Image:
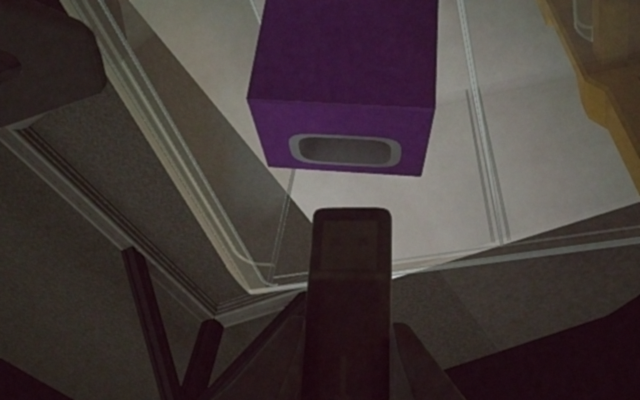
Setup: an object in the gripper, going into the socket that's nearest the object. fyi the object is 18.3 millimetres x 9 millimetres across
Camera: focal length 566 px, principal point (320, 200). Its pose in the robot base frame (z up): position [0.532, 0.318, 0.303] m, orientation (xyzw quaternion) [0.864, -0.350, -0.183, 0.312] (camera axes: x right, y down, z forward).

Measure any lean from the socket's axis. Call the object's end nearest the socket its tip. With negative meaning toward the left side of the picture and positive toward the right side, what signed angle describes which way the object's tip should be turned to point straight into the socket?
+2°
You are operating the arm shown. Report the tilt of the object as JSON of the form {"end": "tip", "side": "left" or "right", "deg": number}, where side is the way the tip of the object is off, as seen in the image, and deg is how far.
{"end": "tip", "side": "left", "deg": 2}
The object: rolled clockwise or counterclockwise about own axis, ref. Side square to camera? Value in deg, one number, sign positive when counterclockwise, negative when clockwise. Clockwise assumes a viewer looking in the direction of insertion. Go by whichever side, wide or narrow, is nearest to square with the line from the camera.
6
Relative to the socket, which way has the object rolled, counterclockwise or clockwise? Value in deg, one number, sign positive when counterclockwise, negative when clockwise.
4
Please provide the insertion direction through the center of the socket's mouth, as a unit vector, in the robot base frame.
[0.30, 0.26, -0.92]
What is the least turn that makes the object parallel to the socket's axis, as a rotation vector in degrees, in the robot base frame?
[1, -4, -1]
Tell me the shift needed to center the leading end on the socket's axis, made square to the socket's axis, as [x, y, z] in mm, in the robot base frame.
[8.4, 11.6, 6.0]
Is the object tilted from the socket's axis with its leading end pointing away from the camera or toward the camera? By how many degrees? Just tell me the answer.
4° away
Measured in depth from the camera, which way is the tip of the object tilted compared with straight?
Away from the camera
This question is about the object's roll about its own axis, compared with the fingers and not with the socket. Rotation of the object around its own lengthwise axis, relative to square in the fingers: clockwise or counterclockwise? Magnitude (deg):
6° counterclockwise
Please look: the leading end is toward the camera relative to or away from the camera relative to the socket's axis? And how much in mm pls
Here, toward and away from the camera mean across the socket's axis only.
15.2 mm away
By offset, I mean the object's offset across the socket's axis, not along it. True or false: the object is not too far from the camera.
False
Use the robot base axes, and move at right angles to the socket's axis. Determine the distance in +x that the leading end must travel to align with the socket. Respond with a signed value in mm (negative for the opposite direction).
8.4
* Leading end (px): (352, 213)
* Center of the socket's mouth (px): (344, 151)
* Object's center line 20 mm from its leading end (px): (349, 296)
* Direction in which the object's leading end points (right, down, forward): [0.07, -0.88, 0.47]
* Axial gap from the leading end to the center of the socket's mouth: 7.9 mm
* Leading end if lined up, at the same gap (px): (341, 183)
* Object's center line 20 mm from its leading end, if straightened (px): (345, 297)
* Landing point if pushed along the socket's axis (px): (355, 183)
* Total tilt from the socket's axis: 5°
